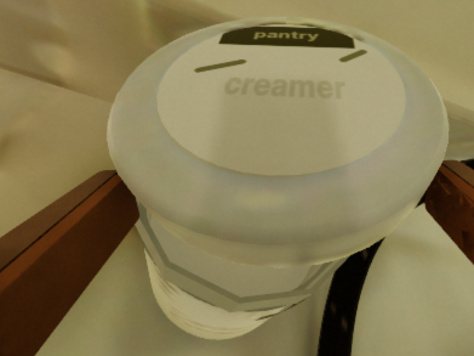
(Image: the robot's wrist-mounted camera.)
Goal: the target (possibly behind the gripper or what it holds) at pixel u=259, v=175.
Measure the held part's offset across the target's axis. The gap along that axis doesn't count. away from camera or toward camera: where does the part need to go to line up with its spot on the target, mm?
toward camera, 5.8 mm
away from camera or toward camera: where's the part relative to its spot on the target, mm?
away from camera, 5.8 mm
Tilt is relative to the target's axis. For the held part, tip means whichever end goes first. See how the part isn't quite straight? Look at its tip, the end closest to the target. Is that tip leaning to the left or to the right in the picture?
Right
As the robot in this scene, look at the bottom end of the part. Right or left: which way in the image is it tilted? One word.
right
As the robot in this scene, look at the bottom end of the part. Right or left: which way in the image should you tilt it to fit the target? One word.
left
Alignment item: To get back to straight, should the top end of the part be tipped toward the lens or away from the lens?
The top end should be tipped 6.7° away from the lens.
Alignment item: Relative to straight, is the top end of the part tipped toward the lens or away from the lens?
The top end is tipped 6.7° toward the lens.
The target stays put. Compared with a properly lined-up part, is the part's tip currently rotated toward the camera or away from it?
The tip is rotated 6.7° away from the camera.
